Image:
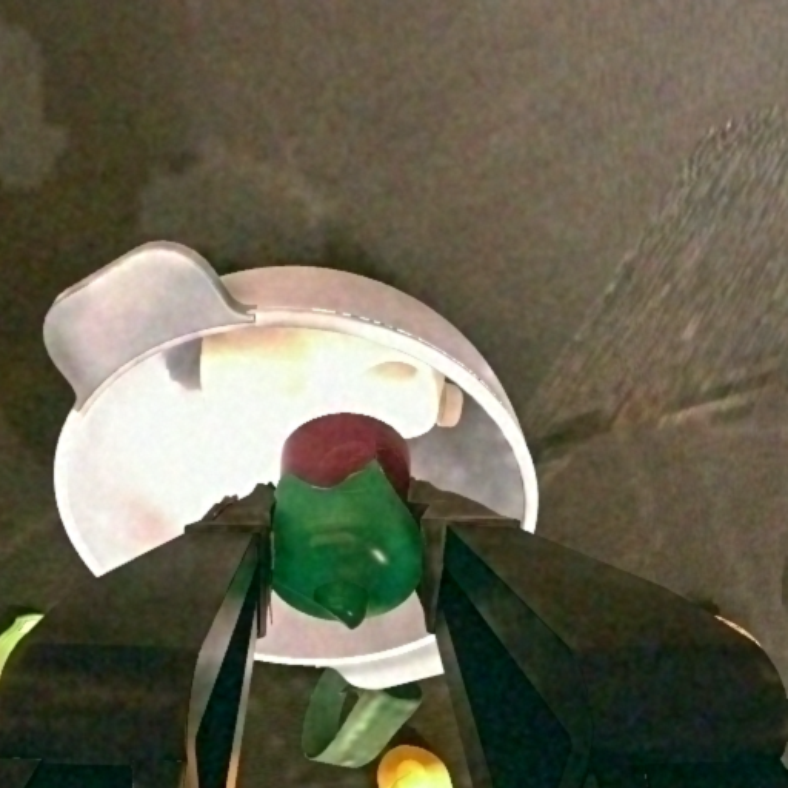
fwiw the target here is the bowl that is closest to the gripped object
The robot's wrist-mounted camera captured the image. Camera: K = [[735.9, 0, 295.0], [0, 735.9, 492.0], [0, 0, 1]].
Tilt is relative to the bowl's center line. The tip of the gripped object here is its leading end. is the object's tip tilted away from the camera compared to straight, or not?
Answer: no

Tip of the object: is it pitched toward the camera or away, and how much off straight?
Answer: Toward, 5°

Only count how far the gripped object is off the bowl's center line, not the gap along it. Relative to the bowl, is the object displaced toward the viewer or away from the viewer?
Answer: Toward the viewer

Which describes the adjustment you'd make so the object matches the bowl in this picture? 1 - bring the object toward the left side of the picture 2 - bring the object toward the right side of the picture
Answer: 1
